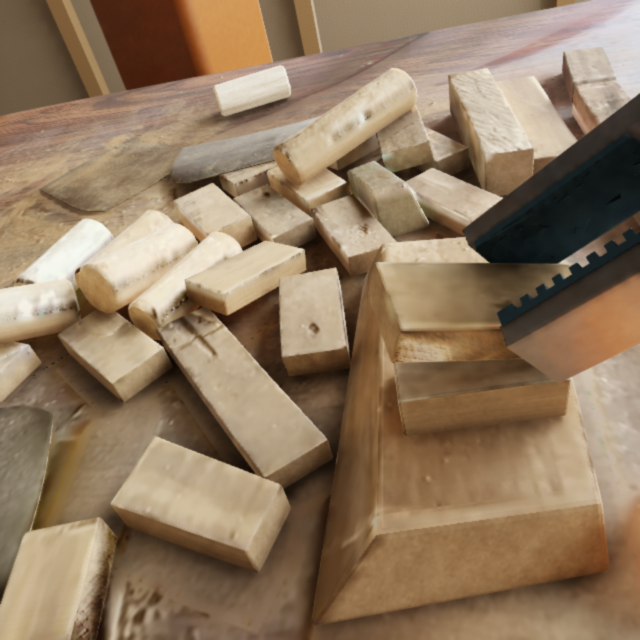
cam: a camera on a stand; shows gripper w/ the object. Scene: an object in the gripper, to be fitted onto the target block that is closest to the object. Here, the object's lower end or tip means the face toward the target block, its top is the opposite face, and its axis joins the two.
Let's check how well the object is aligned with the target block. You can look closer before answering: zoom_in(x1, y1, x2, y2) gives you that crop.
zoom_in(290, 160, 640, 510)
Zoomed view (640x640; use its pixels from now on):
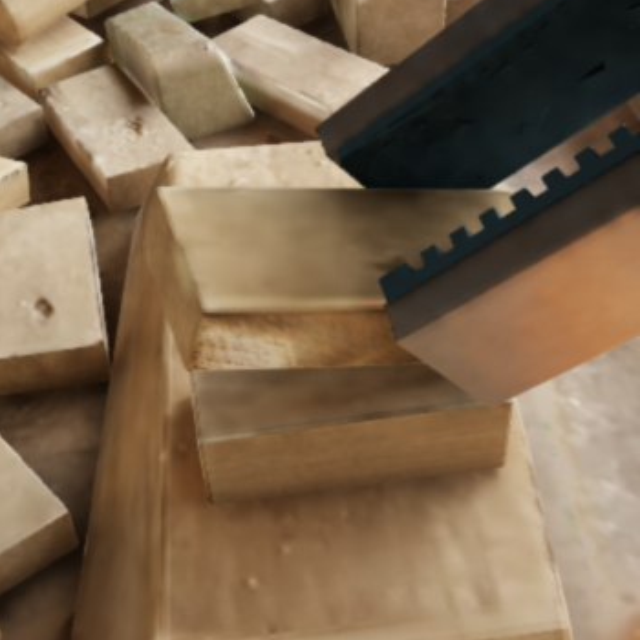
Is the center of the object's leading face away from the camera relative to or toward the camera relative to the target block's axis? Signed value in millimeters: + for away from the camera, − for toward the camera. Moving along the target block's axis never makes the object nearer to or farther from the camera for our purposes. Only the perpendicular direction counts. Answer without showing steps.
1
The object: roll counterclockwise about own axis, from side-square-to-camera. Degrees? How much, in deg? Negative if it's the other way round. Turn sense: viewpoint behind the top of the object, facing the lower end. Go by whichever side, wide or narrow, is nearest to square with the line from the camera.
32
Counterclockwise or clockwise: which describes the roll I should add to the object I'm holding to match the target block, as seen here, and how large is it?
Clockwise, 4°.
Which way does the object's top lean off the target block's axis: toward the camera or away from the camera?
Toward
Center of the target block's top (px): (337, 360)
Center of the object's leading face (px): (337, 305)
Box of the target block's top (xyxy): [178, 282, 520, 445]
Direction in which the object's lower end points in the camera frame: [-0.10, 0.66, 0.75]
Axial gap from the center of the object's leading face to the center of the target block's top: 11 mm
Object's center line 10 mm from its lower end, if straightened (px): (335, 252)
